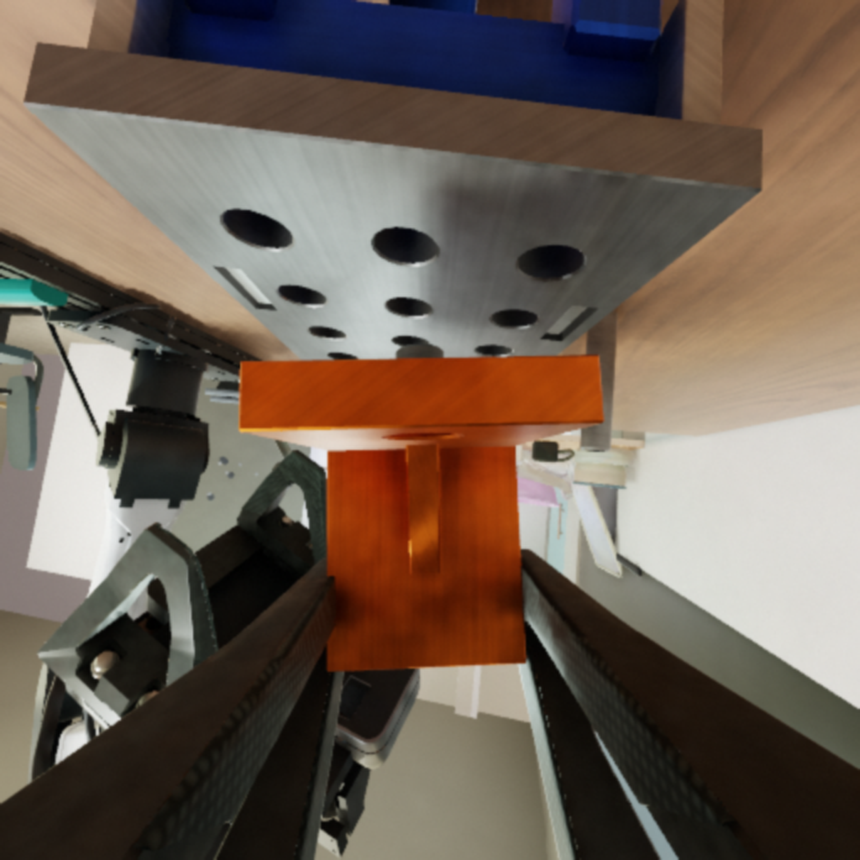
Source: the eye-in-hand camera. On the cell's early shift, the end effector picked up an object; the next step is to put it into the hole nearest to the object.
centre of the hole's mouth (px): (409, 308)
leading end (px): (419, 350)
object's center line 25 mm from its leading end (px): (422, 472)
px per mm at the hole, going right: 4.4
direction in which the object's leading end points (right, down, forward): [-0.03, -0.99, 0.10]
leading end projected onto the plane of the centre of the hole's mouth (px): (425, 297)
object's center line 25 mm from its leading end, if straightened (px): (406, 471)
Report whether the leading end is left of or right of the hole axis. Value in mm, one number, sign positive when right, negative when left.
3.2
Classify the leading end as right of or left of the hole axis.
right
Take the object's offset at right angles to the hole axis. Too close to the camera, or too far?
Too close.
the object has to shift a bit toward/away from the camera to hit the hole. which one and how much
away, 6.6 mm
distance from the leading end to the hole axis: 7.3 mm
